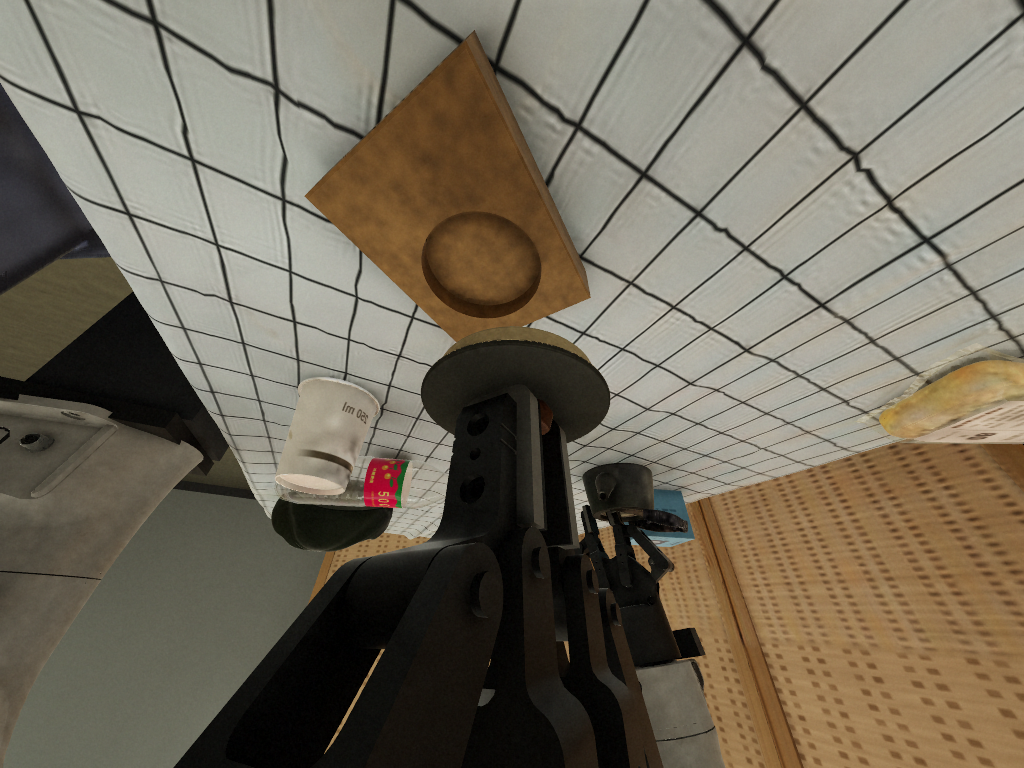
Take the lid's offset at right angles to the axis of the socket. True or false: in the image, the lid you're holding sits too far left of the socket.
False
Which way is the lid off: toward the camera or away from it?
Toward the camera, 11.6 mm.
